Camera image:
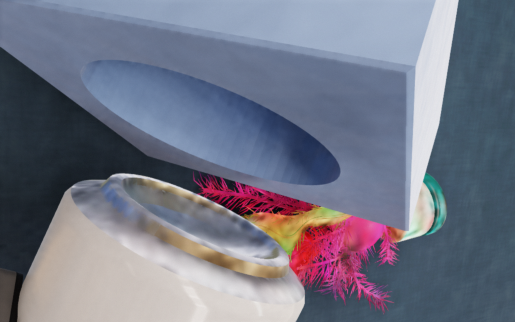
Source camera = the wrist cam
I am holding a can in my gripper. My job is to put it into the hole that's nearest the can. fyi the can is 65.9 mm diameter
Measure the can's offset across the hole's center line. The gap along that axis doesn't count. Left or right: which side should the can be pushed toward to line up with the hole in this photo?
left
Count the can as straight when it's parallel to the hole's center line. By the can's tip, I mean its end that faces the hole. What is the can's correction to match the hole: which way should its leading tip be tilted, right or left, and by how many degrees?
Left, 4 degrees
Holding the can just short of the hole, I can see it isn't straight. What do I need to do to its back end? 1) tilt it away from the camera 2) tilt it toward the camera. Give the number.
2
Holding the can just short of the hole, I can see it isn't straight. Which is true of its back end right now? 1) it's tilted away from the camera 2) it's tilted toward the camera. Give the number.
1
